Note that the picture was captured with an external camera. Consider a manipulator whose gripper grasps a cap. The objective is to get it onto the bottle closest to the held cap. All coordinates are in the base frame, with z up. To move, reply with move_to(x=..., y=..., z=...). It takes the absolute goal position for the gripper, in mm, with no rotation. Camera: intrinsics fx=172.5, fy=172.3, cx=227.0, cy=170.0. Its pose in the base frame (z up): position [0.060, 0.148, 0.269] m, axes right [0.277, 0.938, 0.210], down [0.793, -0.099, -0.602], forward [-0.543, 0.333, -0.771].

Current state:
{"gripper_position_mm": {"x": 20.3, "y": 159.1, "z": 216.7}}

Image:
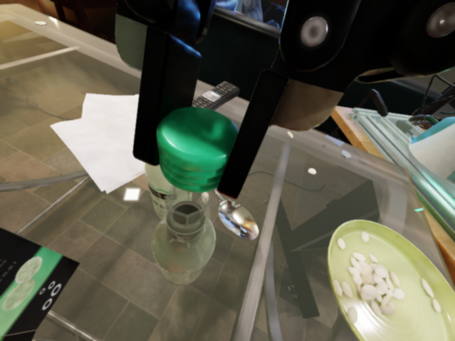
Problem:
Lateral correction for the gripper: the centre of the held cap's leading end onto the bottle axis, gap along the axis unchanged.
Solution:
move_to(x=20.8, y=156.4, z=216.7)
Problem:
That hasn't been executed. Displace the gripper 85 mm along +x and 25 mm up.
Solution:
move_to(x=105.3, y=159.1, z=241.7)
